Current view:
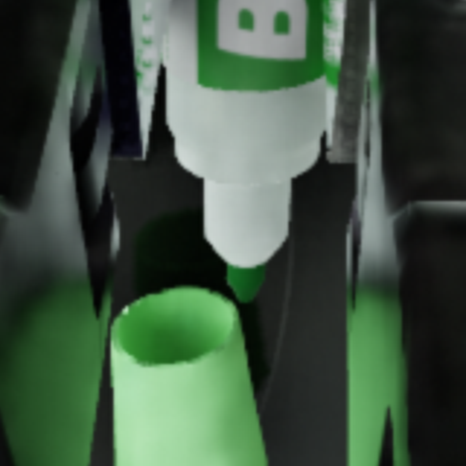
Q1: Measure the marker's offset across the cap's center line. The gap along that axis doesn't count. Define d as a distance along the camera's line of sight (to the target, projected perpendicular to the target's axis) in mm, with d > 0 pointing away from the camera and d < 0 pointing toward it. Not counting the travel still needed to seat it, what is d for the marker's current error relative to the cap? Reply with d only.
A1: -4
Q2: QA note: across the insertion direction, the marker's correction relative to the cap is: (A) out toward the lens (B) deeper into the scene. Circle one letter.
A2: B
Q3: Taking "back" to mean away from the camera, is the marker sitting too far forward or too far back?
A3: too far forward
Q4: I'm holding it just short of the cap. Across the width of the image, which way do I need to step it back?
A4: To the left.
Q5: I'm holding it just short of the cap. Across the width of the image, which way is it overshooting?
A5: To the right.
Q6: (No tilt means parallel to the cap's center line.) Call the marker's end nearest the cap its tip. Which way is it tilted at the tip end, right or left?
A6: left
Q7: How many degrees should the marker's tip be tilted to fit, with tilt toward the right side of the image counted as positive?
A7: 5°
